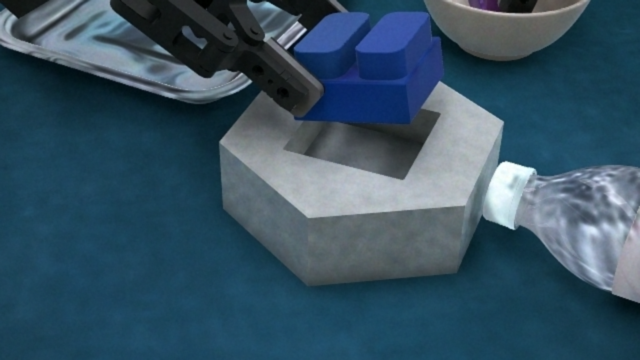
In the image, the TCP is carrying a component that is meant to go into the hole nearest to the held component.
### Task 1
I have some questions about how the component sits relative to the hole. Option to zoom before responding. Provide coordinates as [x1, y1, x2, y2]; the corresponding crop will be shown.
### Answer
[240, 0, 500, 260]
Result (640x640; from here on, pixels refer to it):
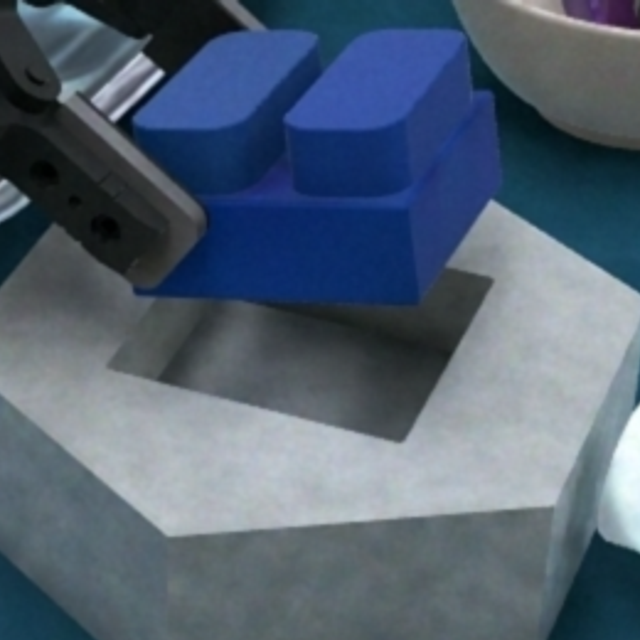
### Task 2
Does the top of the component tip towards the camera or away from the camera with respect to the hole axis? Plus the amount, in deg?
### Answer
9 degrees away
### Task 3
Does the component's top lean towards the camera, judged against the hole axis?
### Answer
No
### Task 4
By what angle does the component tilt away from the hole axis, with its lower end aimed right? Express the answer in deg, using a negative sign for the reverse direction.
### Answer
9
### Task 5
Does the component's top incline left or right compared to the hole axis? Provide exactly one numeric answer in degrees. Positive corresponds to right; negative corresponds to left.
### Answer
-9
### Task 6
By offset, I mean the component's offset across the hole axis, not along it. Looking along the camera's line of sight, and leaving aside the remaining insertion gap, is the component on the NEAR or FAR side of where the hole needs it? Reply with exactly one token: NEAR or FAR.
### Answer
FAR
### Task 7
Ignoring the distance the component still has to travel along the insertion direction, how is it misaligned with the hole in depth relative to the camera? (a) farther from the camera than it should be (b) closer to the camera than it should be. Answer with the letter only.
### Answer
a
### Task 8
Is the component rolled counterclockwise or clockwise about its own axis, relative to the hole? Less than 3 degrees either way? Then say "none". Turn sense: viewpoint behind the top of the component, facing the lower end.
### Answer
none
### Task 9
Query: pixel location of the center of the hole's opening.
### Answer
x=305, y=322
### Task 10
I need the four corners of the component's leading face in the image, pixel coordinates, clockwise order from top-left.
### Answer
x=236, y=179, x=503, y=186, x=419, y=311, x=132, y=299
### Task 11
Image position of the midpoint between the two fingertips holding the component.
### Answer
x=235, y=181
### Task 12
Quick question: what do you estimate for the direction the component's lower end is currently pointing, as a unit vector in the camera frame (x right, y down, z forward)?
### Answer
[0.14, 0.87, 0.47]
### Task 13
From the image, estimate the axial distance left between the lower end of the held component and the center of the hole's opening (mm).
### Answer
16.9
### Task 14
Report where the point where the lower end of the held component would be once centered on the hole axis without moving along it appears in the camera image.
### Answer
x=308, y=256
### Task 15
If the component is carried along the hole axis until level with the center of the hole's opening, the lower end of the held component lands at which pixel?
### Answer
x=318, y=307
